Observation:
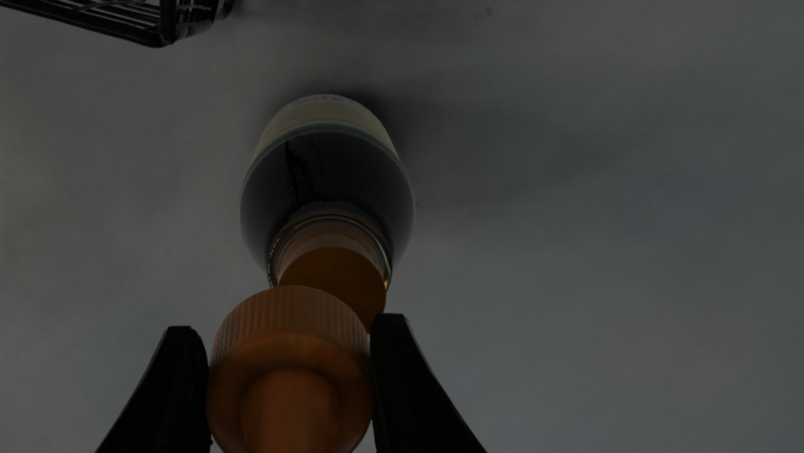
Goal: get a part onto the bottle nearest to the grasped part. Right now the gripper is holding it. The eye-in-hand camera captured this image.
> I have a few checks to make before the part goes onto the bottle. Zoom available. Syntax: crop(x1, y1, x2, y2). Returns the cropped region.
crop(130, 123, 460, 453)
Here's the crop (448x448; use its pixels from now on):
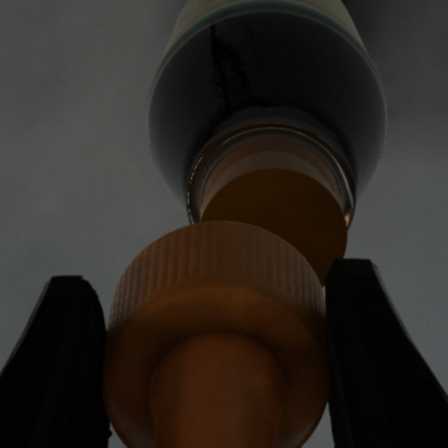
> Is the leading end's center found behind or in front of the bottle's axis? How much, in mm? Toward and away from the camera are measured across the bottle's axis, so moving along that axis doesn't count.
Behind, 3 mm
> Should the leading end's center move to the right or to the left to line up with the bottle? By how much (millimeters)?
Right, 8 mm
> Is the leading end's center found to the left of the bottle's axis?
Yes
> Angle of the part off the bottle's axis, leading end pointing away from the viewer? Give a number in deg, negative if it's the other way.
0
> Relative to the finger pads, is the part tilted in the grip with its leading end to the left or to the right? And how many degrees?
0°
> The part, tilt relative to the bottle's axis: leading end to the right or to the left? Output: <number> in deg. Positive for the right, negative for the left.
-1
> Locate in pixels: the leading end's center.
x=219, y=317
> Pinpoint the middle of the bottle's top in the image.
x=273, y=238
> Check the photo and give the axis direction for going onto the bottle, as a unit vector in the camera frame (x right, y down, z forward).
[-0.11, -0.30, 0.95]
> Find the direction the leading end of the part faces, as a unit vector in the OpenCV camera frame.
[-0.12, -0.30, 0.95]
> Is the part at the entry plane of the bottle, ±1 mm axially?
No
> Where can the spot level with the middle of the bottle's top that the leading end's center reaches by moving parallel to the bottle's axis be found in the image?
x=224, y=253
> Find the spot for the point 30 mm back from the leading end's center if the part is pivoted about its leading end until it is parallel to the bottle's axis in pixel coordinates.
x=211, y=433
